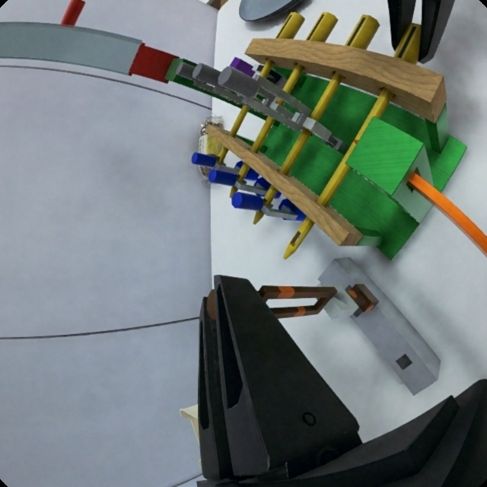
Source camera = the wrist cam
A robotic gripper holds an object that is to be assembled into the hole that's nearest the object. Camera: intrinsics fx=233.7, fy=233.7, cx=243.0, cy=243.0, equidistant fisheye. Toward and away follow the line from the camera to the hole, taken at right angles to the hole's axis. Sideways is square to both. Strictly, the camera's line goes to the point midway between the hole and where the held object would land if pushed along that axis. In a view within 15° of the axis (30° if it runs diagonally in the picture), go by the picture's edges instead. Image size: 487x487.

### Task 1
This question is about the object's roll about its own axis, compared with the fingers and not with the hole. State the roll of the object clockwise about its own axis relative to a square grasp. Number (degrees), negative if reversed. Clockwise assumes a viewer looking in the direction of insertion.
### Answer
-1

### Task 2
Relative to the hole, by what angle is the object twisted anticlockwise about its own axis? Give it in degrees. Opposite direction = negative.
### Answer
3

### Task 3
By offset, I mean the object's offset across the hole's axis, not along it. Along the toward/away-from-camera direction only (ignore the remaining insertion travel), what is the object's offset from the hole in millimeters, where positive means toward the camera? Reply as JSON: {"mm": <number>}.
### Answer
{"mm": 17}

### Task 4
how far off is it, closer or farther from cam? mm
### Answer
closer, 17 mm

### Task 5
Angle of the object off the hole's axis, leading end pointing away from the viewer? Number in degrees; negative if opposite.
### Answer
-2

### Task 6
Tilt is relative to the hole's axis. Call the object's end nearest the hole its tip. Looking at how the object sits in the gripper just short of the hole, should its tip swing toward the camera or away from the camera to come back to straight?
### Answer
Its tip should swing 2° away from the camera.
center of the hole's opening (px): [353, 301]
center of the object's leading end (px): [367, 297]
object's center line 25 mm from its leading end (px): [353, 298]
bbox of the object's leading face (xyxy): [356, 283, 379, 310]
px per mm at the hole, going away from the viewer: 1.1
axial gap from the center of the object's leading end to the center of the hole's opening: 10 mm
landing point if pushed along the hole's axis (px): [371, 294]
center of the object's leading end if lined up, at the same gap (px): [348, 303]
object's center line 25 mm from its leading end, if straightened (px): [356, 303]
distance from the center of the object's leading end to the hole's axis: 18 mm
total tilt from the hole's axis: 11°
